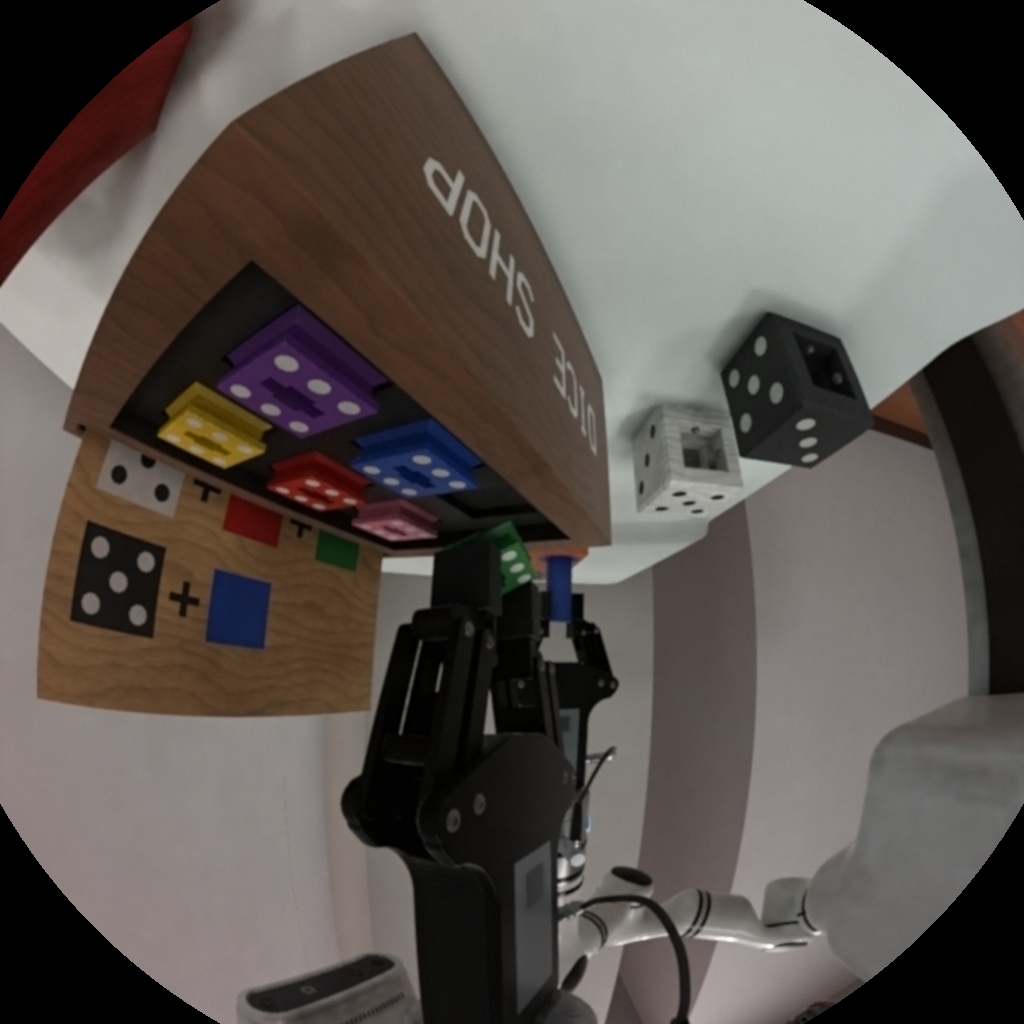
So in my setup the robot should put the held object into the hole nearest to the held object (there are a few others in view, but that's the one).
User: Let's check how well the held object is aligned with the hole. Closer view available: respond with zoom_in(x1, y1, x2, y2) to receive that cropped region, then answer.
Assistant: zoom_in(420, 430, 600, 610)
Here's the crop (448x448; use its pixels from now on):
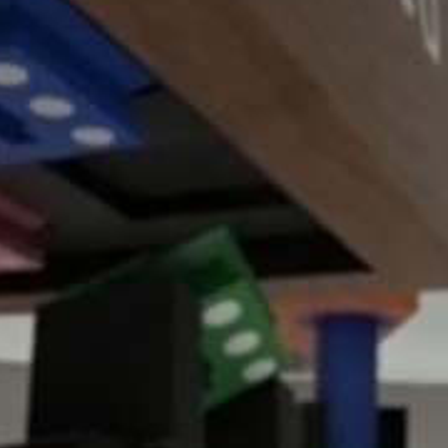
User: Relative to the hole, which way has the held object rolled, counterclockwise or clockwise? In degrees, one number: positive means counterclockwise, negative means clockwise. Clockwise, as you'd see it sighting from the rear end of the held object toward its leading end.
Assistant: -9.1
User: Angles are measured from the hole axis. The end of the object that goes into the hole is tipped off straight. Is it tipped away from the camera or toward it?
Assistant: away
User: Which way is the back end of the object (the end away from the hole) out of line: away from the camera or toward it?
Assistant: Toward it
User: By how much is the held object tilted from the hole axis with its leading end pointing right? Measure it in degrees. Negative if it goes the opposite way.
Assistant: -18.8
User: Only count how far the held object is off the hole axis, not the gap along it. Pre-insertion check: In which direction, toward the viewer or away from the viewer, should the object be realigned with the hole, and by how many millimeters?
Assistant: Away from the viewer, 4 mm
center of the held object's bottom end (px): [158, 303]
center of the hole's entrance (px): [169, 183]
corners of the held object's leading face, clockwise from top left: [37, 298], [213, 214], [266, 307], [112, 377]
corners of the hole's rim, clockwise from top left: [32, 161], [218, 135], [297, 205], [131, 221]
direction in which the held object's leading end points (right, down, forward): [-0.31, -0.72, 0.62]
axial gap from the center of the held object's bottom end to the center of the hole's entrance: 18 mm
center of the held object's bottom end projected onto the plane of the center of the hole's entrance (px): [167, 173]
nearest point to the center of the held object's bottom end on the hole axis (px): [161, 310]
